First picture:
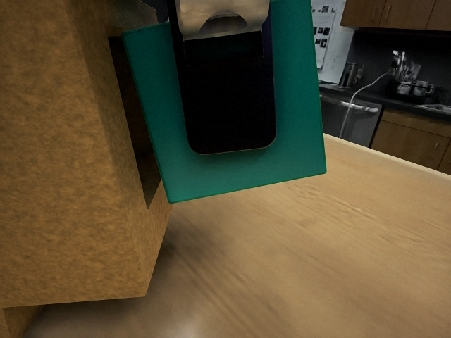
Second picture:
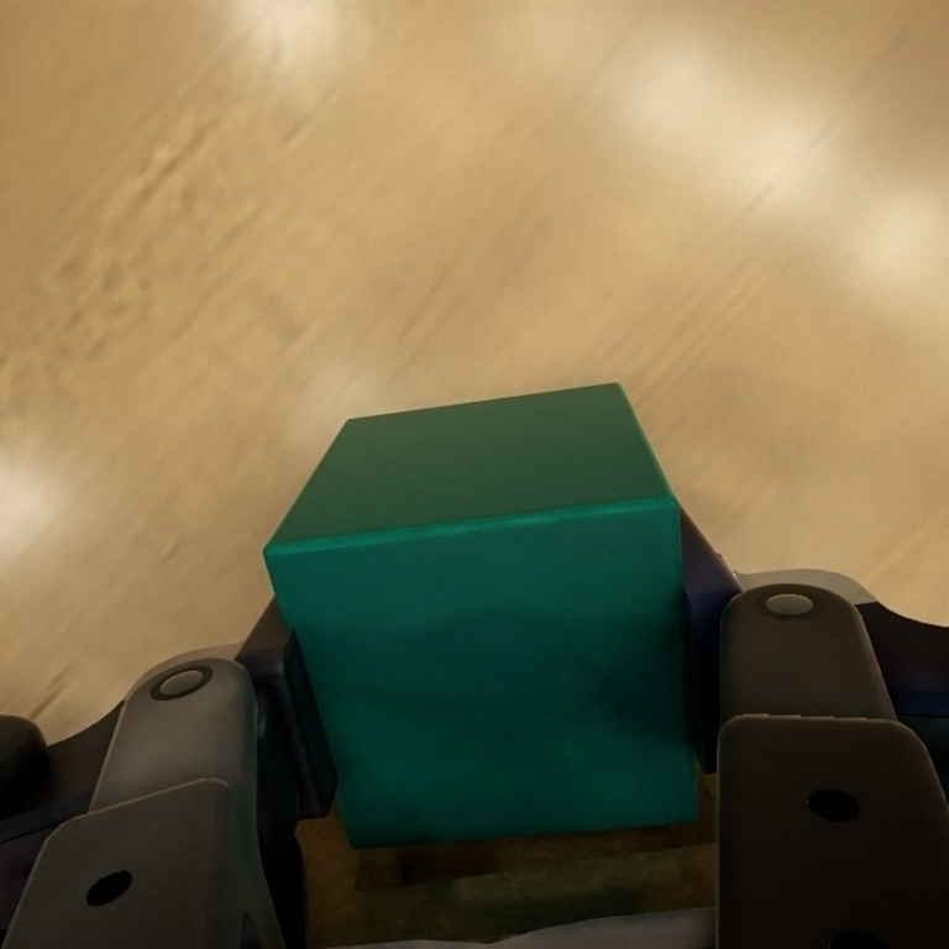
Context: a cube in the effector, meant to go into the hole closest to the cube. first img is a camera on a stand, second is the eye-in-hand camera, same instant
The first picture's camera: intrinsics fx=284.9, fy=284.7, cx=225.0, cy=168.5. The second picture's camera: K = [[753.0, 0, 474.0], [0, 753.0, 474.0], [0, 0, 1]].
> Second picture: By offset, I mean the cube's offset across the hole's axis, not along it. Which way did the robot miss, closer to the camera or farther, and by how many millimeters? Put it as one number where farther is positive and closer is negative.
+2.1 mm
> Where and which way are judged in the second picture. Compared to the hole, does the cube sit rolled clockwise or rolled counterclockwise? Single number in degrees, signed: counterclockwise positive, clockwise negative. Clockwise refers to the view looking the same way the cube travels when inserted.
-6
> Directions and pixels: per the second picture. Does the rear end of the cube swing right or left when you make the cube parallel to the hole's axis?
right
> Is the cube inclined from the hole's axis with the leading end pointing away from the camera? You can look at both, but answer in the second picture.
yes
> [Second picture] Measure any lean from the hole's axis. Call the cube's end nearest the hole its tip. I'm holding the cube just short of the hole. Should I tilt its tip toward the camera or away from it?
Toward the camera.
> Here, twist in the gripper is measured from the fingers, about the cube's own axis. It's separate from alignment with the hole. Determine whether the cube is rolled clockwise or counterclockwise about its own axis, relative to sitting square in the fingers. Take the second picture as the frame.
clockwise
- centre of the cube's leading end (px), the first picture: (162, 115)
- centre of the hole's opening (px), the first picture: (150, 109)
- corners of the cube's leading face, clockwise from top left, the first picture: (118, 30), (157, 49), (185, 161), (168, 205)
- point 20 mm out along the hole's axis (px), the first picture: (211, 104)
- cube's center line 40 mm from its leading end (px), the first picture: (282, 90)
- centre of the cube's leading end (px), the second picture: (519, 718)
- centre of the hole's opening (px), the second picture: (524, 746)
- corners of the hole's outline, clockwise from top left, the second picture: (384, 682), (639, 648), (735, 841), (353, 892)
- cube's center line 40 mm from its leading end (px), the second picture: (480, 480)
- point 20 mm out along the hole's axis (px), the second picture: (509, 628)
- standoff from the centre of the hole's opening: 3.5 mm
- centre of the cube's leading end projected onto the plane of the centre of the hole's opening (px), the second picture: (522, 738)
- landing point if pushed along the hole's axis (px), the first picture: (151, 116)
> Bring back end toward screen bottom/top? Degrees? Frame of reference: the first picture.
Toward screen bottom, 6°
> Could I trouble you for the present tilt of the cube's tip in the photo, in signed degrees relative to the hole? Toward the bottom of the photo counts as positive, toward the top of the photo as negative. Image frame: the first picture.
+6°
